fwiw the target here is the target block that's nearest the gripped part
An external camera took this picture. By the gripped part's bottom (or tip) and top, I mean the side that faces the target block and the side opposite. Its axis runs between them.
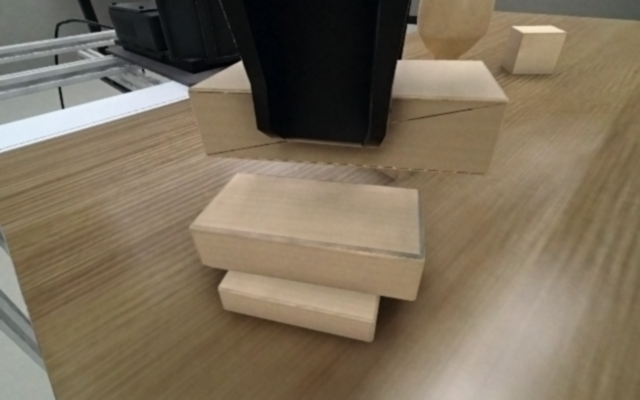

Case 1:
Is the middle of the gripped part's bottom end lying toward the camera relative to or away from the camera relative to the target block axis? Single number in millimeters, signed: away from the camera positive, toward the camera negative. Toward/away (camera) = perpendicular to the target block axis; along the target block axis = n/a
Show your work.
Bottom at [345, 137], target block at [311, 206]
Gap along the axis ≈ 19.8 mm
Pushed straight on, it lands at [344, 201]
Its miss has a component of 3.3 px away from the camera
Scale that way ≈ 2.16 px/mm
Offset = 3.3 / 2.16 = 1.5 mm
=> +1.5
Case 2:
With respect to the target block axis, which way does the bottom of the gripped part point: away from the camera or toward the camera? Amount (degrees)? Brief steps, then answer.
If it were straight, the gripped part would be seen about 64° from end-on
It's seen about 65° from end-on
Its top leans 65 - 64 = 1° away from the camera, so its bottom points toward the camera
=> toward, 1 degree
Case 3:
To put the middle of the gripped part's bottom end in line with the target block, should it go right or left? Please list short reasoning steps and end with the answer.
Bottom at [345, 137], target block at [311, 206]
Gap along the axis ≈ 19.8 mm
Pushed straight on, it lands at [344, 201]
Its miss has a component of 33.5 px right
Scale that way ≈ 3.57 px/mm
Offset = 33.5 / 3.57 = 9.4 mm
=> left
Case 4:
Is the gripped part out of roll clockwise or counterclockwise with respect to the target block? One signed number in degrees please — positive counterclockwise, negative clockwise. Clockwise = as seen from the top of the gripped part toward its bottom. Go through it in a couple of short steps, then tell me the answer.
Across its bottom, its midline runs from [232, 131] to [477, 145]
Matched to the target block, that would run from [231, 131] to [477, 144]
So it's rolled about 0°
=> 0
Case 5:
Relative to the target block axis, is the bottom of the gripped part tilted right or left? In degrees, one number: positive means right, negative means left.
+1
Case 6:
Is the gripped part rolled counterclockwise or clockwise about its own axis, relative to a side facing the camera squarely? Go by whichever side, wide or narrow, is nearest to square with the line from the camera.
clockwise
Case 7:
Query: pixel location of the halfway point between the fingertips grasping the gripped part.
[346, 107]
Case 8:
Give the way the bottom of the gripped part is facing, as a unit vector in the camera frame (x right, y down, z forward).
[0.05, 0.81, 0.58]
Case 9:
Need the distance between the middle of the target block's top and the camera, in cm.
9.3 cm
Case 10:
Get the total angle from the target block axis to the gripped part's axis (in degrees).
1 degree
